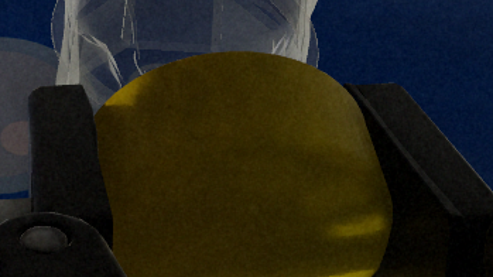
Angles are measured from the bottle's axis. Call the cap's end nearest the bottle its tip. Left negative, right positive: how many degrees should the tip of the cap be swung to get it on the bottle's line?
11°
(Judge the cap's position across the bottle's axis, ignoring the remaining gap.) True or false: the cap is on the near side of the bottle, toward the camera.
True
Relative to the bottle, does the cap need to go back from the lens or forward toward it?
Back from the lens, 1.0 mm.
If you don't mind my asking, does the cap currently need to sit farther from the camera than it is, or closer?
farther
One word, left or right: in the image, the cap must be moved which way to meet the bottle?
left
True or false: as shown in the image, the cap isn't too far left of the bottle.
True
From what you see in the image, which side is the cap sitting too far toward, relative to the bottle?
The right
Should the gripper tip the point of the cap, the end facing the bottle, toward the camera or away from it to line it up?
Toward the camera
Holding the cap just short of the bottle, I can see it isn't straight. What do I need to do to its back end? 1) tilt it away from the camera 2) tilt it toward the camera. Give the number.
1
